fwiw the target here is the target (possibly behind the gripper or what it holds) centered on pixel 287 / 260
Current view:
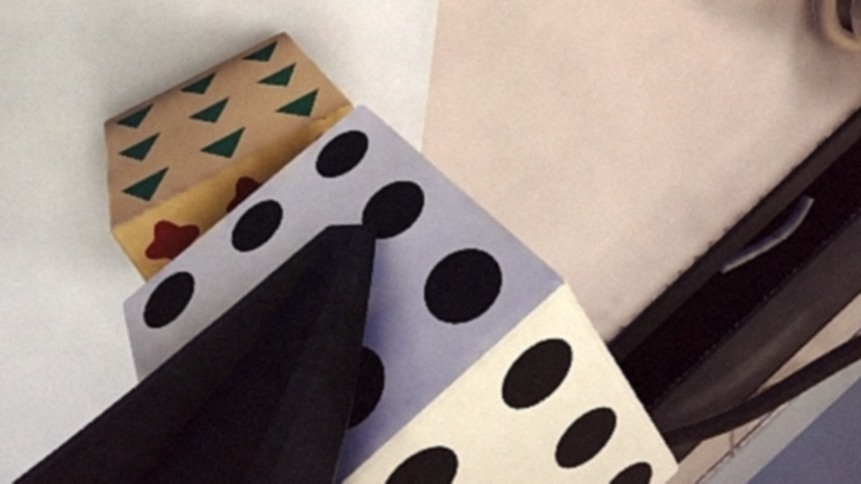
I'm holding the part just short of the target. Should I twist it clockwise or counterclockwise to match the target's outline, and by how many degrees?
Clockwise, 11.9 degrees.
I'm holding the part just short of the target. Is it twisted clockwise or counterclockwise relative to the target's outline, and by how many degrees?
Counterclockwise, 11.9 degrees.
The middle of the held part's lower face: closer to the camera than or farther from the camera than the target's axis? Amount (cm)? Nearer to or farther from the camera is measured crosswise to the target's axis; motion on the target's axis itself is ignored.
closer, 0.41 cm
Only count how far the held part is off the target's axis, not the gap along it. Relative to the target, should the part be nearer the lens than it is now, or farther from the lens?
Farther
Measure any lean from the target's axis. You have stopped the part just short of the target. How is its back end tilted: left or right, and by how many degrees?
Right, 3.7°
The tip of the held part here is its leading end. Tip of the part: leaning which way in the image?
Left
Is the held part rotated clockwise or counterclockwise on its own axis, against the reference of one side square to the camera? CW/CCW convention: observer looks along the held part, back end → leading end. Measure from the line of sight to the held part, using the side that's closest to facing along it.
counterclockwise
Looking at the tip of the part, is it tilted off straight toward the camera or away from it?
Toward
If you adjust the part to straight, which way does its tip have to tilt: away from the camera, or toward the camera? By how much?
Away from the camera, 2.1 degrees
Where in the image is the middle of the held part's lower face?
(322, 281)
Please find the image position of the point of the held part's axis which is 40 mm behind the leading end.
(417, 432)
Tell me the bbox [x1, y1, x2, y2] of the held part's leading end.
[118, 98, 480, 433]
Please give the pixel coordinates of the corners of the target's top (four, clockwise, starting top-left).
(107, 231), (353, 101), (430, 283), (228, 400)
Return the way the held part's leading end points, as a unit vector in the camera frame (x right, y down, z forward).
[-0.40, -0.36, 0.84]
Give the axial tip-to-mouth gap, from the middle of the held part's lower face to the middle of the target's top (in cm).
1.66 cm
